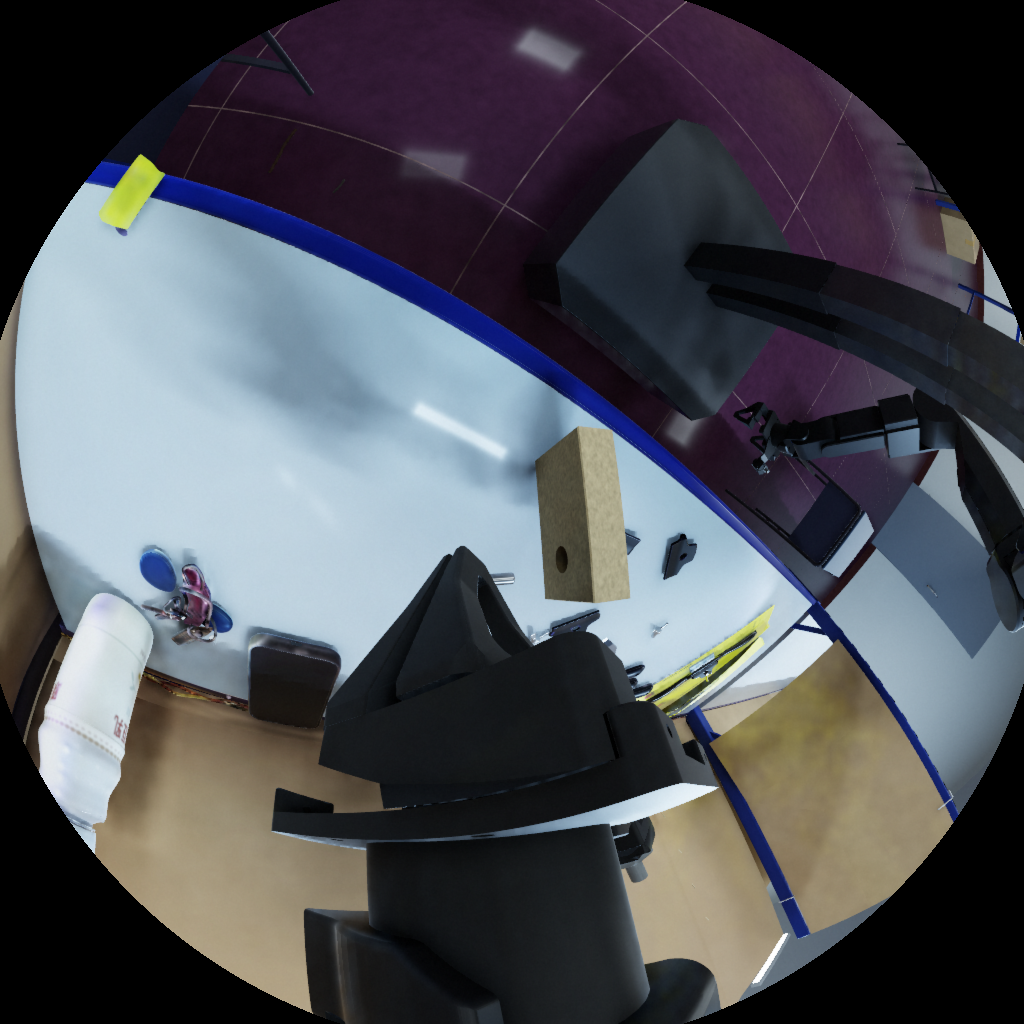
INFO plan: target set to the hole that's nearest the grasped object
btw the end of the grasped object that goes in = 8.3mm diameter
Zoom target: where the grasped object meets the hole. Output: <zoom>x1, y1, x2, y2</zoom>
<zoom>480, 450, 660, 630</zoom>
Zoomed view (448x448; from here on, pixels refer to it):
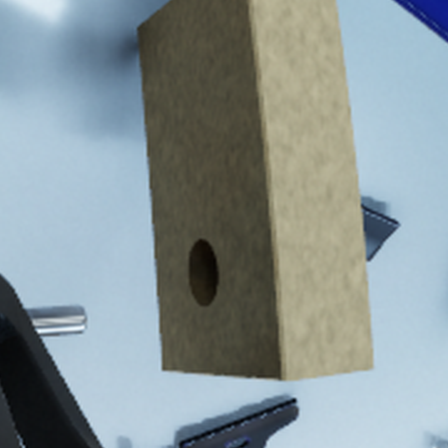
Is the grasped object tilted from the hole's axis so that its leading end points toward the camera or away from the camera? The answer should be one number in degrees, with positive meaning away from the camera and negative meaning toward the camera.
-3
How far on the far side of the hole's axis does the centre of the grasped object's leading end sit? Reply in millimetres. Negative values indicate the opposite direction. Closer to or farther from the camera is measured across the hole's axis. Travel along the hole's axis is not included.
-12.1
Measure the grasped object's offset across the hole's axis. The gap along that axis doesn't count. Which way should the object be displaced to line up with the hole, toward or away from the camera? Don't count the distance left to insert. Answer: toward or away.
away
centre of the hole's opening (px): (202,272)
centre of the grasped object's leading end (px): (83,318)
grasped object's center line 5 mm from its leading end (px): (54,321)
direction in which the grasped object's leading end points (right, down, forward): [0.96, -0.02, 0.27]
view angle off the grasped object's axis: 74°
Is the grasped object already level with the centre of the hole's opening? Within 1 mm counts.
no
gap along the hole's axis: 28.2 mm
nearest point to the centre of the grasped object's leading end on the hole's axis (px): (59,280)
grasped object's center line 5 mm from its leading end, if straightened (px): (55,320)
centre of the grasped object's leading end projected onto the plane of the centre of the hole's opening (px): (235,307)
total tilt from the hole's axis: 3°
